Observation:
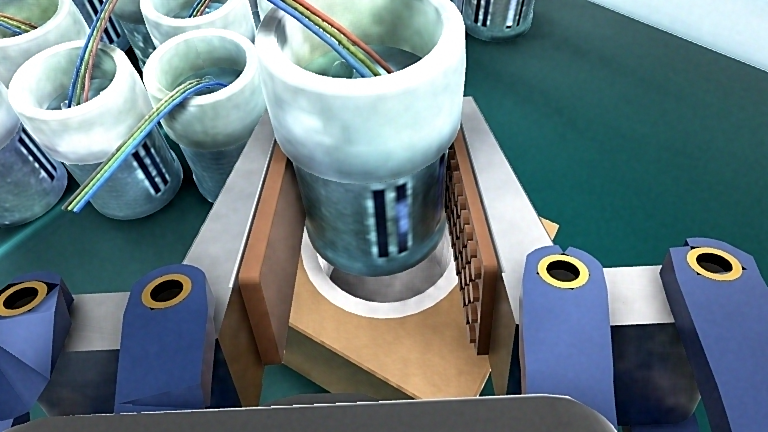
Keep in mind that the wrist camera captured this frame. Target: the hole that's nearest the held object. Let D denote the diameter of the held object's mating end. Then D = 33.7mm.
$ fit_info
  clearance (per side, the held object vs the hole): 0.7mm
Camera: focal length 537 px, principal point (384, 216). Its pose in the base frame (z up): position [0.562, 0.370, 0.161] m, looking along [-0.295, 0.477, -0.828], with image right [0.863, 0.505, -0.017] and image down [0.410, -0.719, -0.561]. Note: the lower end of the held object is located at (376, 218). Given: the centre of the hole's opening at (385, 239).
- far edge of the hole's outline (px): (382, 185)
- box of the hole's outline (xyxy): [316, 185, 453, 302]
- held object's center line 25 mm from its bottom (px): (369, 143)
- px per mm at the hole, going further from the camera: 3.3
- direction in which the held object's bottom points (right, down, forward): [0.04, 0.62, 0.79]
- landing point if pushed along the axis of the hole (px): (377, 239)
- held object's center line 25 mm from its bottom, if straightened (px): (372, 149)
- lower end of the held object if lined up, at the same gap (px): (384, 218)
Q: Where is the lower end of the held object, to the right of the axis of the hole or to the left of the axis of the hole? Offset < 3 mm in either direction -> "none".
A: none
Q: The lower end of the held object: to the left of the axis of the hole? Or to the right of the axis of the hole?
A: left
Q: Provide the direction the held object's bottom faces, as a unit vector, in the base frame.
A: [0.06, -0.05, -1.00]
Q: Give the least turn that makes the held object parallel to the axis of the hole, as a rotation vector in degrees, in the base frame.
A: [3, 3, 0]
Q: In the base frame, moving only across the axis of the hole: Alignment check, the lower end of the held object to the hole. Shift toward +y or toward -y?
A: +y
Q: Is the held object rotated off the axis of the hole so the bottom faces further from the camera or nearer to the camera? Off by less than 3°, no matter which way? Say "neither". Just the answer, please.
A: nearer
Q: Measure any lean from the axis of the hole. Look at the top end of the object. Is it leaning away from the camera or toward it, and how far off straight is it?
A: Away from the camera, 4 degrees
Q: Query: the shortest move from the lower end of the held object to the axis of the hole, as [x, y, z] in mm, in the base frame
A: [1.7, 0.9, 0.0]
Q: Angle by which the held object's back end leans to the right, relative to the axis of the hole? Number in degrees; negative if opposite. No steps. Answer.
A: -1
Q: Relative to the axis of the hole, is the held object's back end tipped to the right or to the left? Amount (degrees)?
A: 1° left
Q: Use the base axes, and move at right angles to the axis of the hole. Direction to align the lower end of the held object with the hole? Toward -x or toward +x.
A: +x
